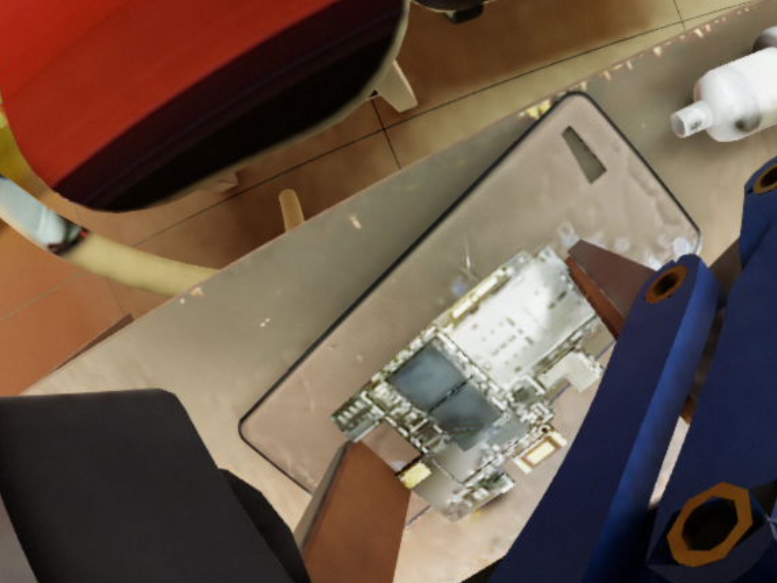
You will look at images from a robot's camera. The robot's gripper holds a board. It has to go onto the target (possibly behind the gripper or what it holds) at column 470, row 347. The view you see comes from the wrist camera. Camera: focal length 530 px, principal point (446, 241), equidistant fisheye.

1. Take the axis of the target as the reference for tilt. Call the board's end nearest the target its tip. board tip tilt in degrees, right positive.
6
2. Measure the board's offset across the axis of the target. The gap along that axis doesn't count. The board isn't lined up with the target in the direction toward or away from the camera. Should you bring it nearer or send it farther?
Farther
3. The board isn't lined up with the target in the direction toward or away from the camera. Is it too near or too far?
Too near
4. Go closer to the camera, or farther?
Farther.
